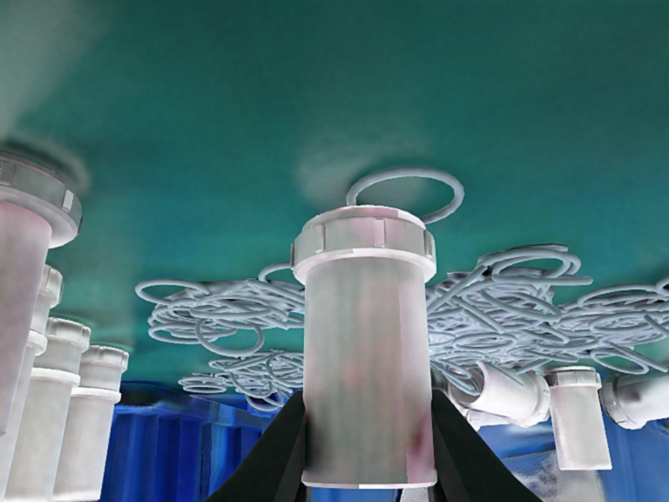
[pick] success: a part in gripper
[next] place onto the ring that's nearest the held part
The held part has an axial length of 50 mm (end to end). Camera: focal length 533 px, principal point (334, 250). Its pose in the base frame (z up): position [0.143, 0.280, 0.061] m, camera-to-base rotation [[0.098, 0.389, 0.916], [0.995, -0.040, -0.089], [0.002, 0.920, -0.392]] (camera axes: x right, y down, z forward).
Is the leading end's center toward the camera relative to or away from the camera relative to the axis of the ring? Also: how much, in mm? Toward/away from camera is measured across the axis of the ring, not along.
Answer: away, 6 mm
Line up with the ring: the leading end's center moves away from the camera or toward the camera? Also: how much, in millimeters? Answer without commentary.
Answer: toward, 6 mm
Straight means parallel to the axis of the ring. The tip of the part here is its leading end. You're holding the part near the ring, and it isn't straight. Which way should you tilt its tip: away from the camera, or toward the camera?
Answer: away
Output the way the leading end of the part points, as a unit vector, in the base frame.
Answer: [-0.04, 0.00, -1.00]
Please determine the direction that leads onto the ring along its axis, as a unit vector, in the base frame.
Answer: [0.00, 0.00, -1.00]
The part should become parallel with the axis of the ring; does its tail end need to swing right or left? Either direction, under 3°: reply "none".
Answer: none
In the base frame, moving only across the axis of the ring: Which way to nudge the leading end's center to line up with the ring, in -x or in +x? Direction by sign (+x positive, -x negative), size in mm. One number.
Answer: -6
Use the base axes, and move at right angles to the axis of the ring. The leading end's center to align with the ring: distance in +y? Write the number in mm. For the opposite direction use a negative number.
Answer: 9
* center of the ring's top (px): (404, 202)
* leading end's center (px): (363, 230)
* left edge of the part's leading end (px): (302, 232)
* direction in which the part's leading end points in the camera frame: [0.00, -0.94, 0.35]
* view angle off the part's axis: 67°
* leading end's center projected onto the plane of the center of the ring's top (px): (362, 216)
